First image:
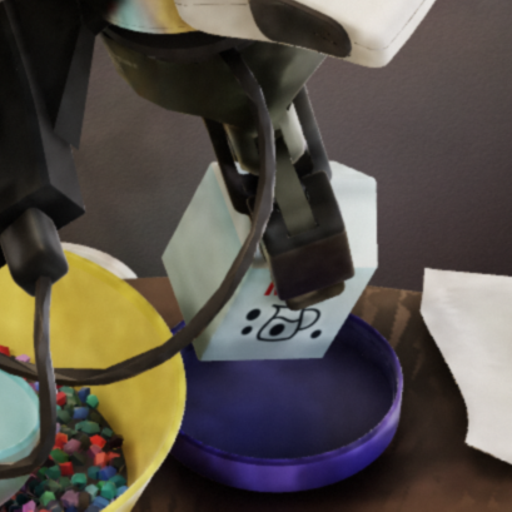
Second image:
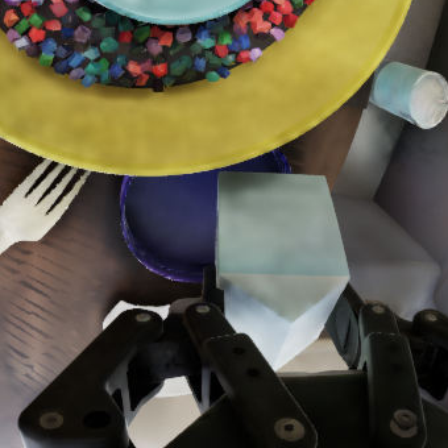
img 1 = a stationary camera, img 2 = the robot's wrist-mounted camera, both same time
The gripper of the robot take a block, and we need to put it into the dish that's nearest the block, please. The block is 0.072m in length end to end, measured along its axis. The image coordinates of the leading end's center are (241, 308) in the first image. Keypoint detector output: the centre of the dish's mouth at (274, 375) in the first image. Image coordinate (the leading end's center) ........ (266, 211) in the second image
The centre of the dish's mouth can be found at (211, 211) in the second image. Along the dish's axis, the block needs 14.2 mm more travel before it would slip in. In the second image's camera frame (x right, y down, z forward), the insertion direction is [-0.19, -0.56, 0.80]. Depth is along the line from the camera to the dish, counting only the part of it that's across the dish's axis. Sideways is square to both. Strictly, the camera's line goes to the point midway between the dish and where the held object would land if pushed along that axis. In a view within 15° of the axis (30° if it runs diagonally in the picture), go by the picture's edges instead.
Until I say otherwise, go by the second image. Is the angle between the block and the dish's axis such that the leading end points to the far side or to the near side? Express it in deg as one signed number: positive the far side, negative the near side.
-7.2

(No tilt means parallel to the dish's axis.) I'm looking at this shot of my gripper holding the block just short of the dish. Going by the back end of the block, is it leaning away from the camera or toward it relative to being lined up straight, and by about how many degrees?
Away from the camera, 7.2°

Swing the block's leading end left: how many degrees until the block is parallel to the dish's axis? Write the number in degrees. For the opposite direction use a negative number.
+21.3

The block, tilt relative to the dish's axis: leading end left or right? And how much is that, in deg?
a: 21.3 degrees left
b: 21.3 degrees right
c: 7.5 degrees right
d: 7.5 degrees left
b

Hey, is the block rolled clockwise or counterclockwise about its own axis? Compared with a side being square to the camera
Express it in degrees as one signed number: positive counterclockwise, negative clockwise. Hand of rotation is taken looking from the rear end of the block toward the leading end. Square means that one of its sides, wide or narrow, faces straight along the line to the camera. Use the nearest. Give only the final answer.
-9.7
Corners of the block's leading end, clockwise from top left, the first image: (160, 257), (283, 255), (322, 359), (197, 363)
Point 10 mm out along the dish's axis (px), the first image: (274, 354)
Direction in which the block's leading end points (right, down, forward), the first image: [-0.31, 0.64, 0.70]
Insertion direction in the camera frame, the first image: [0.03, 0.79, 0.61]
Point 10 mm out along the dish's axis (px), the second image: (216, 221)
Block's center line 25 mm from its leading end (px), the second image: (269, 252)
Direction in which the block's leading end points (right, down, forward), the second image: [0.07, -0.78, 0.62]
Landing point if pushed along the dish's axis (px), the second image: (256, 198)
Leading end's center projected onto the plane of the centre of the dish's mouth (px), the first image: (241, 337)
